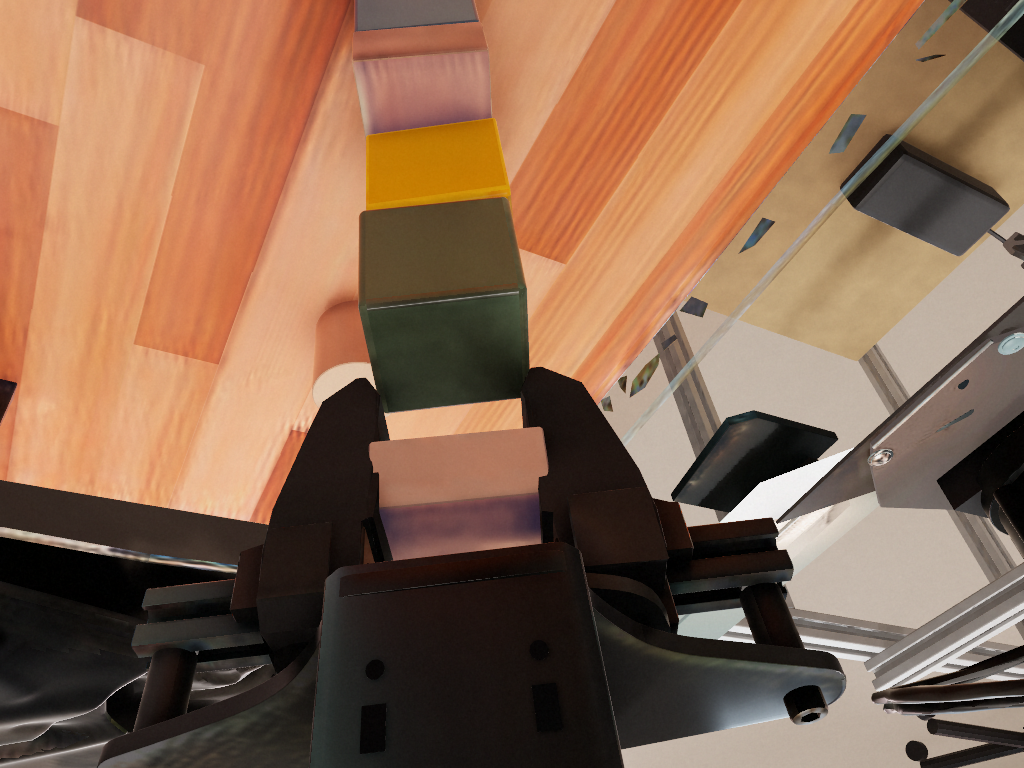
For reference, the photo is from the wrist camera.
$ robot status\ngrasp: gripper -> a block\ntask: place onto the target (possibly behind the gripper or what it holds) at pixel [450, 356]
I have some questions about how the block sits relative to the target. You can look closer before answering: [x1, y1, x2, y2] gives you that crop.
[180, 210, 580, 610]
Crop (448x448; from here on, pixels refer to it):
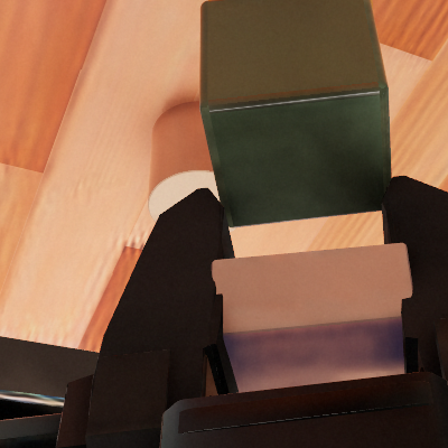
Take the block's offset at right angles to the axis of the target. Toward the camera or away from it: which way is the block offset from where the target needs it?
Away
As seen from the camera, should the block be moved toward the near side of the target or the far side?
near
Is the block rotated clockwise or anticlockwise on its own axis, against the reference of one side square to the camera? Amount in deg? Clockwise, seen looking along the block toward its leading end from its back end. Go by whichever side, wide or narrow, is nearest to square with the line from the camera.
1 deg anticlockwise
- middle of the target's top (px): (303, 164)
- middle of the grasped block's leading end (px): (315, 306)
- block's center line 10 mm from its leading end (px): (318, 357)
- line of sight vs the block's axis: 53 deg
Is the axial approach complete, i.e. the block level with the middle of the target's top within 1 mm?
no
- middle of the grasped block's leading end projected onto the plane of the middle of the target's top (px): (306, 221)
